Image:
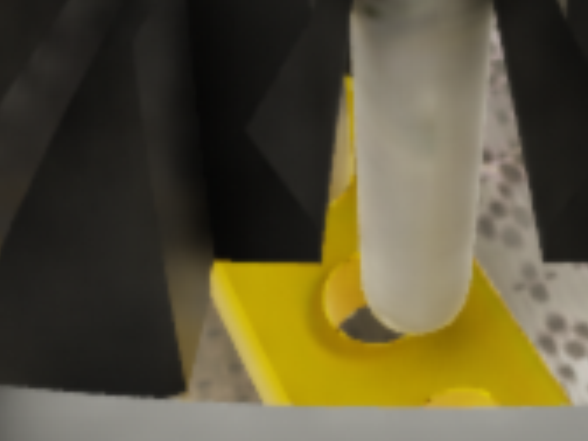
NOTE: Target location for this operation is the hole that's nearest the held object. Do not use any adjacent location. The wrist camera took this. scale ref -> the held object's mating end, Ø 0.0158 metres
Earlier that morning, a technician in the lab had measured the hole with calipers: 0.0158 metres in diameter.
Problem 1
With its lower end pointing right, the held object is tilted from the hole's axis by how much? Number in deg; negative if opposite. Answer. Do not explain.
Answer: -1
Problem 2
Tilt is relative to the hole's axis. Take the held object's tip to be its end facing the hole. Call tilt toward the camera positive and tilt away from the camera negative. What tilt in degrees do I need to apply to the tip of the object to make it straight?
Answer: -13°
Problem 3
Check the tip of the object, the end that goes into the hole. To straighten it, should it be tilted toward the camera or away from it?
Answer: Away from it
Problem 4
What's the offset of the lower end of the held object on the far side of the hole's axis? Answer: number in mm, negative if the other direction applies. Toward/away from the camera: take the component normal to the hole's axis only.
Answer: -4
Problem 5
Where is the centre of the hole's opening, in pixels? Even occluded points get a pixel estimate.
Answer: (376, 296)
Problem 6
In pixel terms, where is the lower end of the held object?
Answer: (415, 305)
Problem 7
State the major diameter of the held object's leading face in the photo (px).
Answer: 88
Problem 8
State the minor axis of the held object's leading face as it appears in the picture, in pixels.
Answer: 67
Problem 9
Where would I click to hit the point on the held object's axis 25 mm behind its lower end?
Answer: (418, 185)
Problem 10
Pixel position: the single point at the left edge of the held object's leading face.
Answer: (371, 306)
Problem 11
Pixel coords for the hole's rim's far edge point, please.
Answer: (375, 252)
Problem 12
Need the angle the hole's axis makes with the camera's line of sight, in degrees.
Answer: 28
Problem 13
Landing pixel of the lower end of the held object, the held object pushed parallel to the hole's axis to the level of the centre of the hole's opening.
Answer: (415, 319)
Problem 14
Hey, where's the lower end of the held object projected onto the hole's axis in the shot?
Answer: (375, 282)
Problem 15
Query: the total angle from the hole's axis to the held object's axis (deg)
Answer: 13
